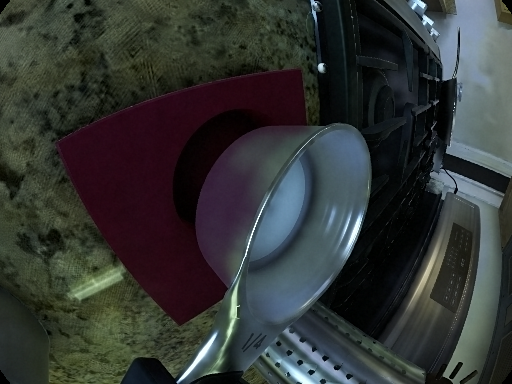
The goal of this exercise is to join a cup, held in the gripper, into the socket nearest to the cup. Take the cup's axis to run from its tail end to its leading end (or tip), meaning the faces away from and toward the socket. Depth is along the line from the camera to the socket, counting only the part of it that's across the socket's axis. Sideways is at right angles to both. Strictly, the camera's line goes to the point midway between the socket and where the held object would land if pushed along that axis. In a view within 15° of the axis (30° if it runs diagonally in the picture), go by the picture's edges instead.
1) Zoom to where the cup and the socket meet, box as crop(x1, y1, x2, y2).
crop(100, 50, 380, 330)
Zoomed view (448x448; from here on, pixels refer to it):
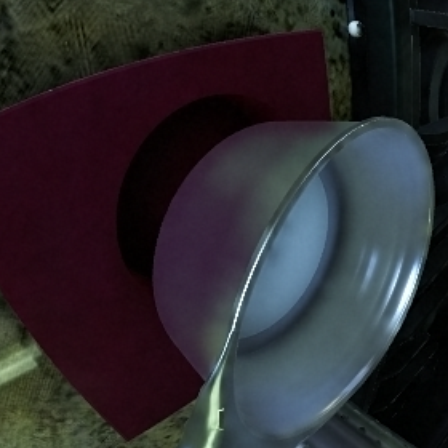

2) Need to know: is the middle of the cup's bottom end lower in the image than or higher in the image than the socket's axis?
lower

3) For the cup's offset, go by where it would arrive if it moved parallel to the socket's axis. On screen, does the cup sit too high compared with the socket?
No

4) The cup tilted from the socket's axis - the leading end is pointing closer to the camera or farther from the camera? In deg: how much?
0.8° closer

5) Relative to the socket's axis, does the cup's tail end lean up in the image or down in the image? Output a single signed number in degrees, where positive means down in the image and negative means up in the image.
-3.6

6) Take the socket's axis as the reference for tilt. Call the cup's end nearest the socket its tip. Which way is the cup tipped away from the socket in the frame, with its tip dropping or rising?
dropping

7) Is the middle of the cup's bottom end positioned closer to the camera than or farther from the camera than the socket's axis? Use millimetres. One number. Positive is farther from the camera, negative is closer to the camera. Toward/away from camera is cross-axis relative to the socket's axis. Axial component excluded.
0

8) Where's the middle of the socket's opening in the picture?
x=226, y=209

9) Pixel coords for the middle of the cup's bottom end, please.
x=264, y=249

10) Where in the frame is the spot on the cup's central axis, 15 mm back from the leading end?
x=318, y=275

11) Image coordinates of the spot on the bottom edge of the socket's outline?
x=174, y=307

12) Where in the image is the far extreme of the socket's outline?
x=288, y=245

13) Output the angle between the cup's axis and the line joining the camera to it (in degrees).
49.1

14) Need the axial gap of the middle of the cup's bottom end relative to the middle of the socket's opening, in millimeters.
18

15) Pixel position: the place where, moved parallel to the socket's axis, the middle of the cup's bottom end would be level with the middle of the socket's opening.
x=218, y=223
